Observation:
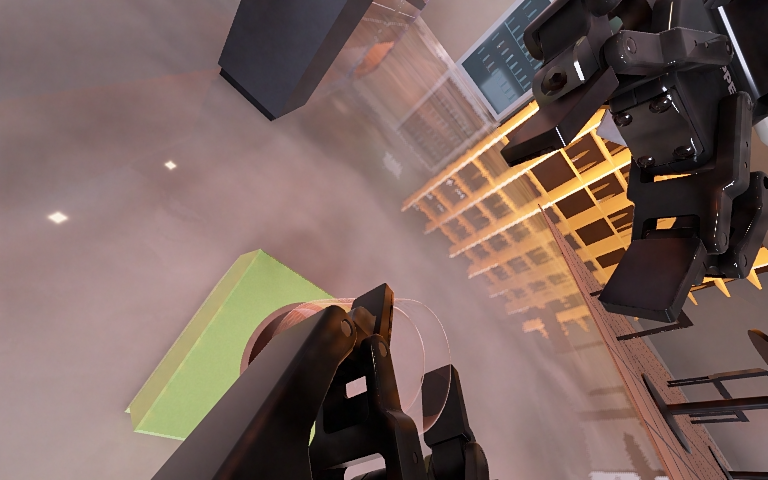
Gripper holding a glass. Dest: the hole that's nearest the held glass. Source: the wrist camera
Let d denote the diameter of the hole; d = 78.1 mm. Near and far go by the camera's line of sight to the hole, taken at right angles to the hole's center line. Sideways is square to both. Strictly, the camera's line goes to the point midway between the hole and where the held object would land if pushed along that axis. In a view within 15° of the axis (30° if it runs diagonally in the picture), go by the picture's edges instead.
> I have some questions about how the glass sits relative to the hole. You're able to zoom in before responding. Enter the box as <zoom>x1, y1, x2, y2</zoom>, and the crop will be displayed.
<zoom>190, 160, 510, 480</zoom>
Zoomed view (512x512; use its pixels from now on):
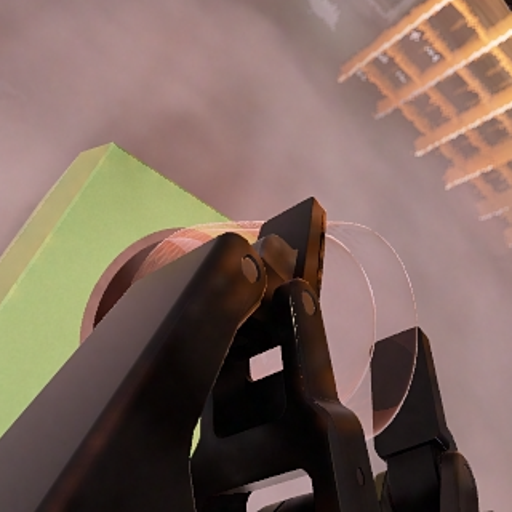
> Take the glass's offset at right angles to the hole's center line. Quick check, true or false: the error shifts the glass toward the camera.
True
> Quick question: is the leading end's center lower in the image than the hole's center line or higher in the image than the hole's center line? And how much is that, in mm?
higher, 7 mm
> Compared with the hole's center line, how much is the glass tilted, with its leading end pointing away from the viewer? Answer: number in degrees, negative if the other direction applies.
4.9
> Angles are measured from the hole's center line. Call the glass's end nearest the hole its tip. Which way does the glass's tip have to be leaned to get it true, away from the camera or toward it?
Toward
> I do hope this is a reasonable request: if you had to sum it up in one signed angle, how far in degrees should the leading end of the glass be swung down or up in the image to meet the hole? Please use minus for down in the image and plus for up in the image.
+4.1°
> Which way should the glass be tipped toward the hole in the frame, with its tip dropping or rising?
rising
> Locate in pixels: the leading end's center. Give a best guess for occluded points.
(207, 310)
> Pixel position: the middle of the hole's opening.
(173, 315)
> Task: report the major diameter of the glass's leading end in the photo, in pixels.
190 px
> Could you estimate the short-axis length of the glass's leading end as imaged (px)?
149 px
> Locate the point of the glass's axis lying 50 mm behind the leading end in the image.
(274, 316)
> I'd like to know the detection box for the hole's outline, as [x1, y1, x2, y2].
[92, 238, 235, 403]
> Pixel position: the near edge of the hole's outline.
(101, 296)
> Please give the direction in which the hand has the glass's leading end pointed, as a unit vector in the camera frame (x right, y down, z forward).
[-0.68, 0.26, 0.69]
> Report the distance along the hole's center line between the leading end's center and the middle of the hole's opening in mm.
35 mm
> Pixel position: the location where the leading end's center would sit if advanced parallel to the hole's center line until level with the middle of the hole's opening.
(170, 300)
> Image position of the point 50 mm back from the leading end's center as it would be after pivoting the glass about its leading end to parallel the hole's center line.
(280, 329)
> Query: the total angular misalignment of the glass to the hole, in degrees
6.4°
